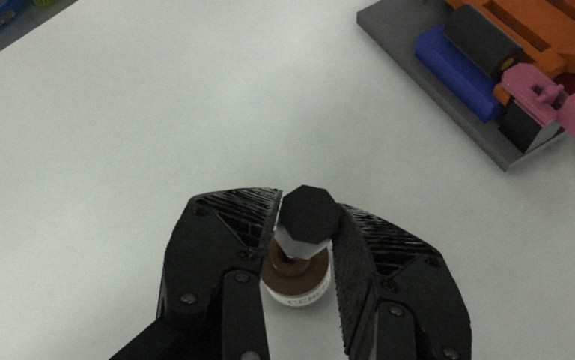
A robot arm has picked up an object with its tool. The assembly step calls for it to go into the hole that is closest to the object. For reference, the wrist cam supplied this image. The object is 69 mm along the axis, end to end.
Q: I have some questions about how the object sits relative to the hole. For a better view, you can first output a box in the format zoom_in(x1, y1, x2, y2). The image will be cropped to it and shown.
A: zoom_in(240, 190, 340, 290)
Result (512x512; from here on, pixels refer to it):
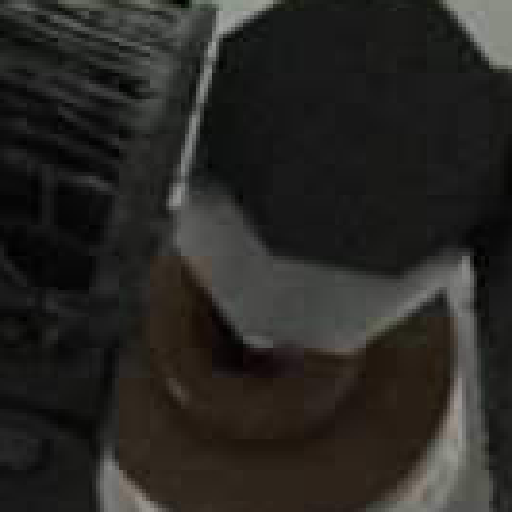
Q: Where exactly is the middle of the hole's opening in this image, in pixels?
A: (254, 309)
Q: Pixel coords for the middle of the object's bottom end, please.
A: (259, 330)
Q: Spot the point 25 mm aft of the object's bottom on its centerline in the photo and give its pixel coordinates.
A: (288, 270)
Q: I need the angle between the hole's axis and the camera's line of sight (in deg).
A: 20
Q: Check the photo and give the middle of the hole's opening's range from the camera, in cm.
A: 23.2 cm
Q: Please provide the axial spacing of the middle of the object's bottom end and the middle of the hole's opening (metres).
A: 0.001
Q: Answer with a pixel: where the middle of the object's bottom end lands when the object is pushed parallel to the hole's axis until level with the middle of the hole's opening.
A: (260, 333)
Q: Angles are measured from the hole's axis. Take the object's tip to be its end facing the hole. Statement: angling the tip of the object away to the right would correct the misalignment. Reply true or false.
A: true
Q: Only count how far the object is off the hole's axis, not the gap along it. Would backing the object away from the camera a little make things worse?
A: No
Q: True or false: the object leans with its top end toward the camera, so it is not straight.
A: True
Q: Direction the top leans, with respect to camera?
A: Toward the camera.
